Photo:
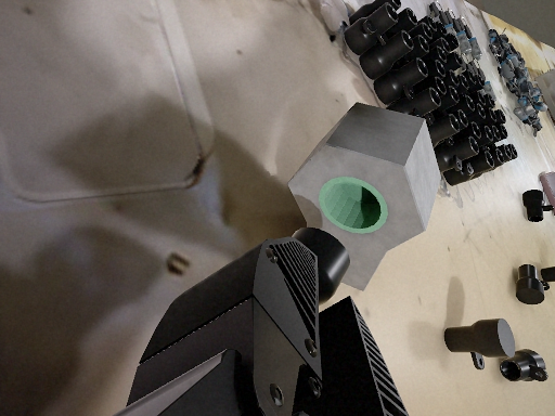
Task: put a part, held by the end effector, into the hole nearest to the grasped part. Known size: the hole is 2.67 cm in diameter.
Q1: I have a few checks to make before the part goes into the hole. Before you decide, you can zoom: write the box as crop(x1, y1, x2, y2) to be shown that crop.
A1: crop(290, 160, 430, 300)
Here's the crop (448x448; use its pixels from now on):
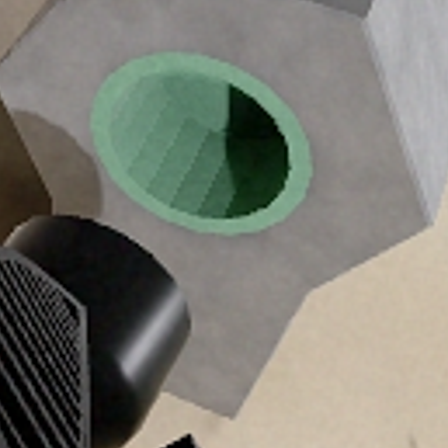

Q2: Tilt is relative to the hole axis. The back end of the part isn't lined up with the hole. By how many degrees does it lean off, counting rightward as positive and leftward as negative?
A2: -3°

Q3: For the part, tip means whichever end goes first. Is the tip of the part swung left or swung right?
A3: It's swung right.

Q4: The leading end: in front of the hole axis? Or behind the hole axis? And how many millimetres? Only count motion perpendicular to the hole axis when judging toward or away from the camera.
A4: 2.1 mm behind
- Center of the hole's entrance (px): x=196, y=147
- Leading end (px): x=94, y=293
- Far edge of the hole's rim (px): x=165, y=205
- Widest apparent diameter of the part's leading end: 206 px
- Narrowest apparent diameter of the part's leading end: 123 px
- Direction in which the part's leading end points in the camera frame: [0.50, -0.59, 0.63]
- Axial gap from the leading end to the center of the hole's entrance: 31.0 mm
